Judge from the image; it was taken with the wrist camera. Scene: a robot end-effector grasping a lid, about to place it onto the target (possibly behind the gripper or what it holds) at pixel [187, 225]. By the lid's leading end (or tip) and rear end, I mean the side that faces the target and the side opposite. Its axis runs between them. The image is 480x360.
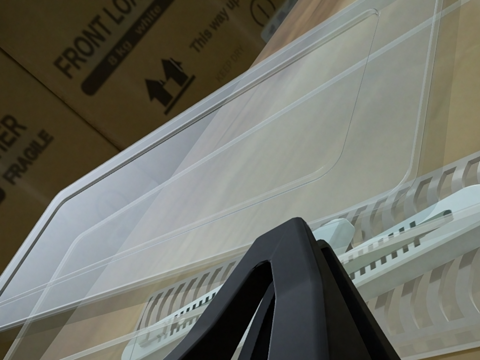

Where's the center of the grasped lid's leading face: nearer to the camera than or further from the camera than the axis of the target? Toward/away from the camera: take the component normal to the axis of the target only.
Further

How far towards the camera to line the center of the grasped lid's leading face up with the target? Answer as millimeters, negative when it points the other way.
7.0

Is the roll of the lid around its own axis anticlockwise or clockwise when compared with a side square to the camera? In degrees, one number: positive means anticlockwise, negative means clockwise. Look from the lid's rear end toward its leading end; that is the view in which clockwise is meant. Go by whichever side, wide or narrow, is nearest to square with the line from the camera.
34

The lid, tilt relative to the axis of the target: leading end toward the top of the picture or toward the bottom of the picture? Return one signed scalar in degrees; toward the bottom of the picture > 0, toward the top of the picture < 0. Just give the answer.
-1

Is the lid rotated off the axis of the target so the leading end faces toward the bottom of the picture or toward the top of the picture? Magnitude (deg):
Up, 1 degree

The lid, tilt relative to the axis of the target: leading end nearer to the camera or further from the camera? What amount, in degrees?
Further, 1 degree

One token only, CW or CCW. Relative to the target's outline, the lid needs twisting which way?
CCW

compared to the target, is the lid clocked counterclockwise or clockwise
clockwise

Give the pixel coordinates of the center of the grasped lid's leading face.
(154, 205)

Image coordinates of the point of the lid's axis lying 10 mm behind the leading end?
(137, 191)

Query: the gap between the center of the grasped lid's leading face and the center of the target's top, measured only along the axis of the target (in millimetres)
15.7 mm

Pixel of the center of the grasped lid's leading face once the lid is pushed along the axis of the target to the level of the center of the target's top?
(179, 226)

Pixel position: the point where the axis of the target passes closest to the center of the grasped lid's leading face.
(161, 203)

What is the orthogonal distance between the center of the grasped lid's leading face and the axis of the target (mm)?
7.4 mm
